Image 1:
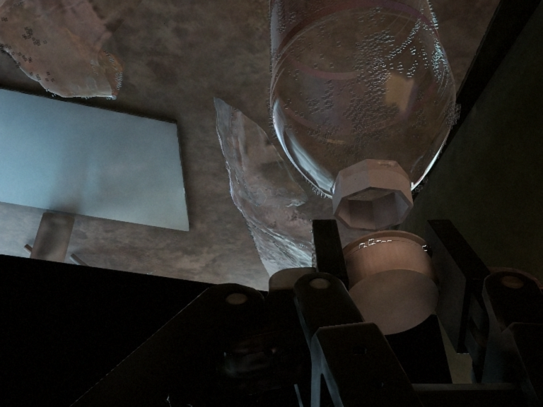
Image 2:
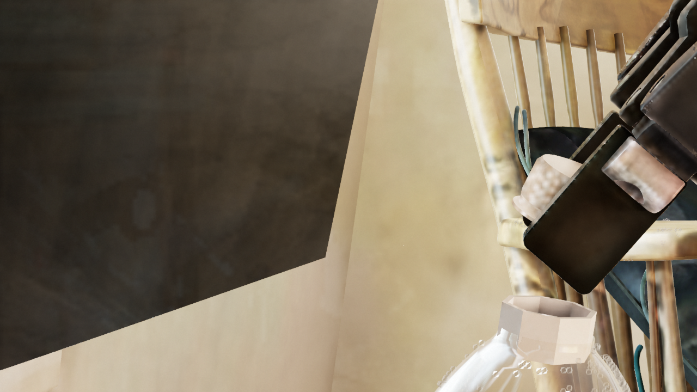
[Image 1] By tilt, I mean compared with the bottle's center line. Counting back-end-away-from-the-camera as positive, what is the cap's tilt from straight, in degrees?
-14.5 degrees

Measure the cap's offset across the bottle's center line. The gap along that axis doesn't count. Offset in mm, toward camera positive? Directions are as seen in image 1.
1 mm

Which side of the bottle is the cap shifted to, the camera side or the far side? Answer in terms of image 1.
The camera side, 1 mm.

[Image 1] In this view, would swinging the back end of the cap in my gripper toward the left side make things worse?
No

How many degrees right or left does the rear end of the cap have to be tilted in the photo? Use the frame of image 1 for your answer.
6.8° left.
